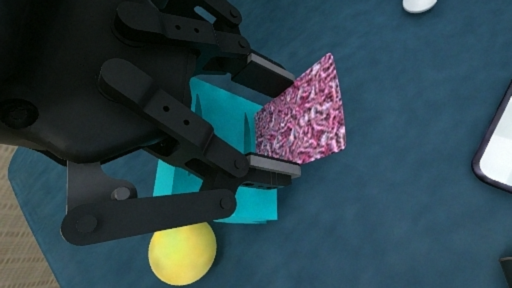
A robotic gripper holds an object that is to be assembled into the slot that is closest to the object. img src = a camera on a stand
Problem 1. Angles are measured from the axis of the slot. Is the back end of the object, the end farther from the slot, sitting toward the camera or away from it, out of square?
Toward the camera
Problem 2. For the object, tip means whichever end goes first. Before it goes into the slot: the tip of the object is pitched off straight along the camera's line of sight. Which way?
Away from the lens
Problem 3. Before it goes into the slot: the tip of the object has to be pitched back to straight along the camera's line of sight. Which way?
Toward the lens
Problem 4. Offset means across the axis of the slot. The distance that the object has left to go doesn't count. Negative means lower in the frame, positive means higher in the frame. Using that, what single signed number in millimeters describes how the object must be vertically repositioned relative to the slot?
+2 mm
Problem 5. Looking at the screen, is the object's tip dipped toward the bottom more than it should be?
Yes
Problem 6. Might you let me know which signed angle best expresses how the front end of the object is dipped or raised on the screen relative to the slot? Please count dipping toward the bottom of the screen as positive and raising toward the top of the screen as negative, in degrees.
+4°
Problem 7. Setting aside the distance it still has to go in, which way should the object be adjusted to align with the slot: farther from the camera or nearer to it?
Nearer
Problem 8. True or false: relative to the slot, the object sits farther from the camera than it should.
True
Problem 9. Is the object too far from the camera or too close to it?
Too far from the camera, by 4 mm.
